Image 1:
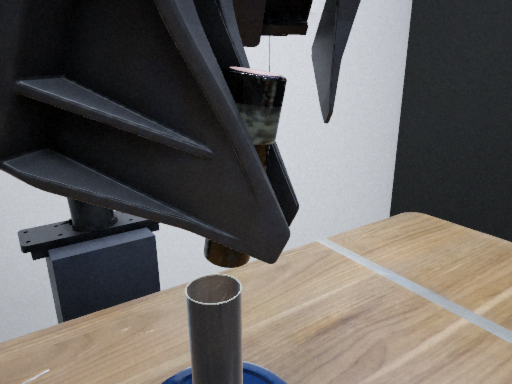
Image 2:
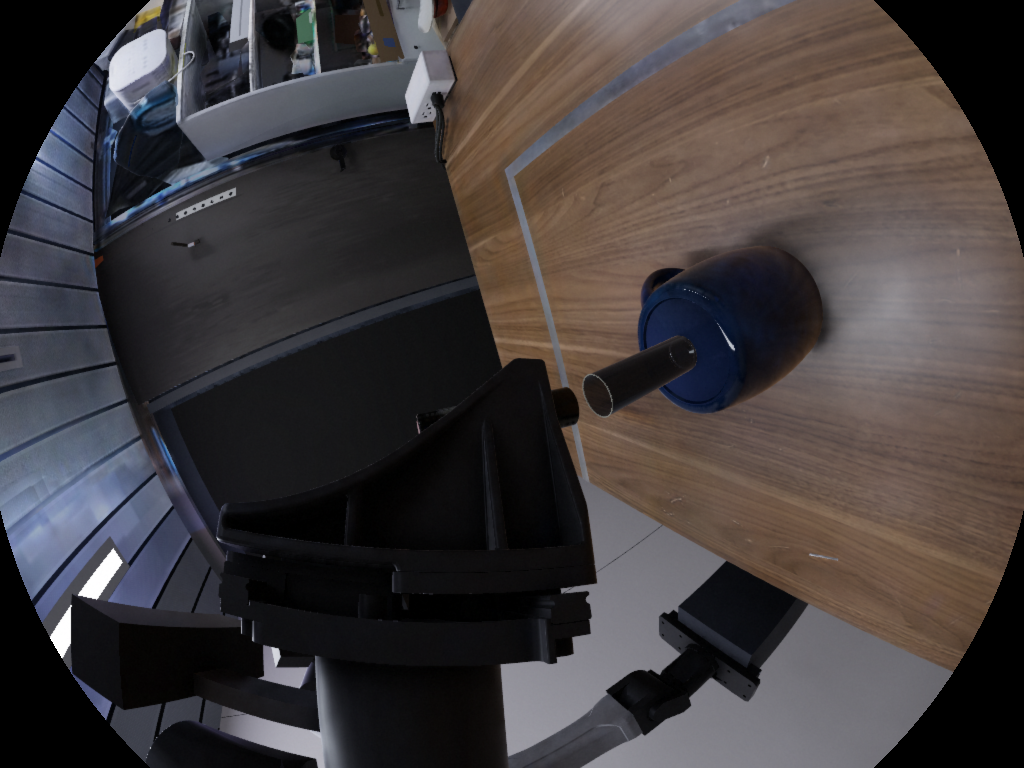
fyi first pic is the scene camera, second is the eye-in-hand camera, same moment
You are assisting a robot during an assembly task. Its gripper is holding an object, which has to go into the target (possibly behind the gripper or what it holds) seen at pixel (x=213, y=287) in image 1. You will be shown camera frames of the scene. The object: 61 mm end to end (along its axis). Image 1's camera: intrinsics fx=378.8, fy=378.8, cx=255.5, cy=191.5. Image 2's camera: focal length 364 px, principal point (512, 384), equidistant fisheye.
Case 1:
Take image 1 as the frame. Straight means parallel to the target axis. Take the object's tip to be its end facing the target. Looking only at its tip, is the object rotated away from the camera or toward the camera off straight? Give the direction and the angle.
Away from the camera, 6°

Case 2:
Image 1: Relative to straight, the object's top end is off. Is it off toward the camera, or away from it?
toward

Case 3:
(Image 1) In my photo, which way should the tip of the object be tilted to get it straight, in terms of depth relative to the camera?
Toward the camera

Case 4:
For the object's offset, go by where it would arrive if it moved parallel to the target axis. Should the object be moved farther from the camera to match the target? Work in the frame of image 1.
No

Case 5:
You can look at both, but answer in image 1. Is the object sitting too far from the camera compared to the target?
Yes

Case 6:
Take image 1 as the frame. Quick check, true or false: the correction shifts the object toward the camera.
True

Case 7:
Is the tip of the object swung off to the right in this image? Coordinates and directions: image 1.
No.

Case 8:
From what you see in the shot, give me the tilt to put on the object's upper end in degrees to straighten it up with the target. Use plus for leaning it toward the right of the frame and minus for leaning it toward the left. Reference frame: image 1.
-9°

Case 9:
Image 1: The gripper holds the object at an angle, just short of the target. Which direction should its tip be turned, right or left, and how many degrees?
Right, 9 degrees

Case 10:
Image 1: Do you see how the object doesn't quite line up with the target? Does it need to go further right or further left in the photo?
It needs to go further left.

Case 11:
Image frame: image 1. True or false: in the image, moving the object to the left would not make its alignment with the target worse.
True
